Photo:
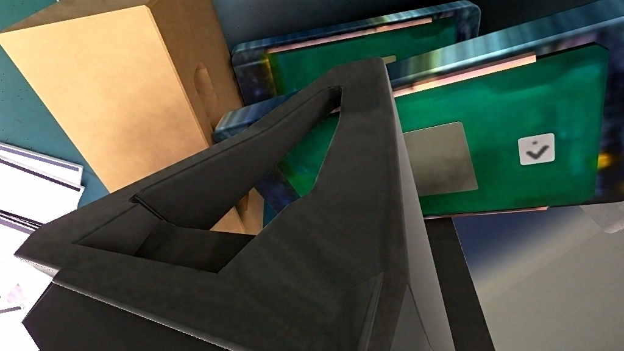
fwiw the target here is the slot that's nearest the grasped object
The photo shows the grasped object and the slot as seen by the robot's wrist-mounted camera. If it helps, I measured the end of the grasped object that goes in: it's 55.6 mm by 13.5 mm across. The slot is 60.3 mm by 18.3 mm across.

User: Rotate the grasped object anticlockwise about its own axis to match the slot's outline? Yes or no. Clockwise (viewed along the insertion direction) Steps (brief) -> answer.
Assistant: Across its leading end, its midline runs from [215, 125] to [290, 216]
Matched to the slot, that would run from [217, 122] to [289, 220]
So it's rolled about 5° anticlockwise
Final answer: no
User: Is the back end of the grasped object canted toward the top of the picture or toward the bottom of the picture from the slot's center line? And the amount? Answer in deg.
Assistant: up, 1 degree
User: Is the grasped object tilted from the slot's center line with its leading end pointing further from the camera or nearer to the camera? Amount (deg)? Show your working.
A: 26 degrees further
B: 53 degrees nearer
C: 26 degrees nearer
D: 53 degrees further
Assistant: If it were straight, the grasped object would be seen about 79° from end-on
It's seen about 53° from end-on
Its back end leans 79 - 53 = 26° nearer to the camera, so its leading end points further from the camera
Final answer: A
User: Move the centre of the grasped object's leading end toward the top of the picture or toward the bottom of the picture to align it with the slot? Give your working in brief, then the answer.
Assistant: Leading end at [257, 176], slot at [226, 142]
Gap along the axis ≈ 9.4 mm
Pushed straight in, it lands at [233, 181]
Its miss has a component of 38.7 px toward the bottom of the picture
Scale that way ≈ 2.65 px/mm
Offset = 38.7 / 2.65 = 14.6 mm
Final answer: up
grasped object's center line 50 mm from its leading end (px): [385, 154]
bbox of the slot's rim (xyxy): [191, 56, 249, 214]
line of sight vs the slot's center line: 75 degrees
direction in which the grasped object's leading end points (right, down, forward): [-0.87, 0.14, 0.47]
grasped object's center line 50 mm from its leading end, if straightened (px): [388, 153]
